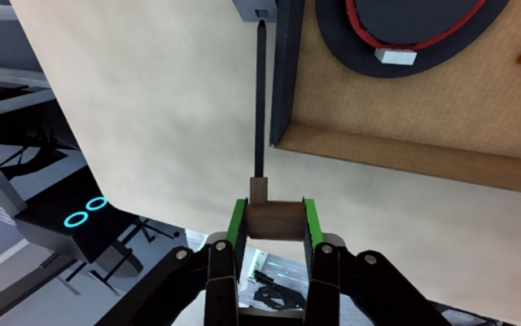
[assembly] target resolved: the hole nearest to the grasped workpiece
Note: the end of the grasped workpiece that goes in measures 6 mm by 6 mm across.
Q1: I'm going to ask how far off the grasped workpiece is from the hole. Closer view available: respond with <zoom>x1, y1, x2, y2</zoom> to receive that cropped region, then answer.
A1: <zoom>220, 0, 320, 100</zoom>
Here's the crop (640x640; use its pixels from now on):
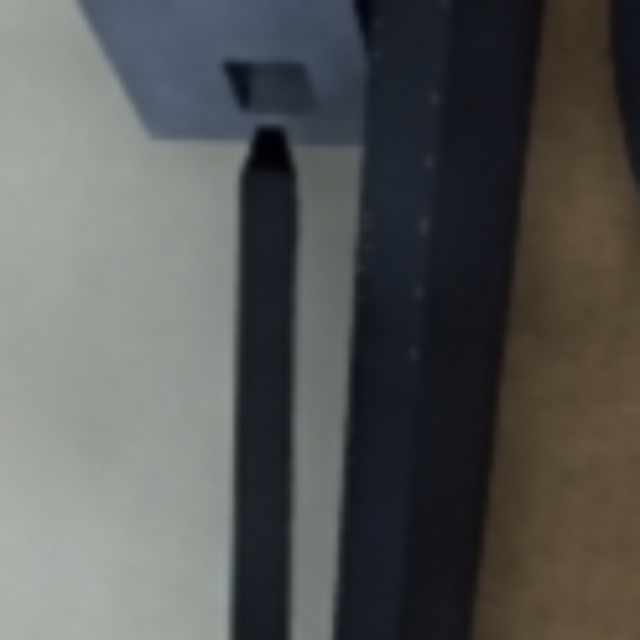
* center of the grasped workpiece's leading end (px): (270, 133)
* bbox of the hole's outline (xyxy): [219, 60, 321, 116]
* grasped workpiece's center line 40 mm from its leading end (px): (263, 507)
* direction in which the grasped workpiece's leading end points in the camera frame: [0.02, -1.00, 0.01]
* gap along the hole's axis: 5.9 mm
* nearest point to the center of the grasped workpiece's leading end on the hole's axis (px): (262, 145)
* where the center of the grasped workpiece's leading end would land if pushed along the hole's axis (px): (280, 75)

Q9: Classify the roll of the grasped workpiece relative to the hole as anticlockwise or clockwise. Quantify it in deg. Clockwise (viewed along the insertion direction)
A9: Unclear from this view: somewhere between 33° clockwise and 5° anticlockwise. I'd look again from closer, or from another side.

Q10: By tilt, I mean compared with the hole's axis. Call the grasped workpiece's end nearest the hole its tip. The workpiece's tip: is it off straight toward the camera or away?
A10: Away, by 6°.

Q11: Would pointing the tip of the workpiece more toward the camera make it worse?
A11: No

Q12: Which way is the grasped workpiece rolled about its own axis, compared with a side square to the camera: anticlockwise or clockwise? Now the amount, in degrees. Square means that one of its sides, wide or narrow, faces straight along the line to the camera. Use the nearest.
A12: Unclear from this view: probably between 16° clockwise and 22° anticlockwise. I'd look again from closer, or from another side.

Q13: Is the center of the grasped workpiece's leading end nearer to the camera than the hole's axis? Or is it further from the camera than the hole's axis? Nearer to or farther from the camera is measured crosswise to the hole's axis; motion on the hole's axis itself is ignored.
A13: nearer

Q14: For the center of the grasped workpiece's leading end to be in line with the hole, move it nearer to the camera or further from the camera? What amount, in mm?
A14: further, 2.7 mm

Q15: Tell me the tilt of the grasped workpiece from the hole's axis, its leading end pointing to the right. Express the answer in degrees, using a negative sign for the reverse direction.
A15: -8

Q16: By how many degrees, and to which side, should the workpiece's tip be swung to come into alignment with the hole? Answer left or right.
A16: 8 degrees, right
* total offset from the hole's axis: 2.7 mm
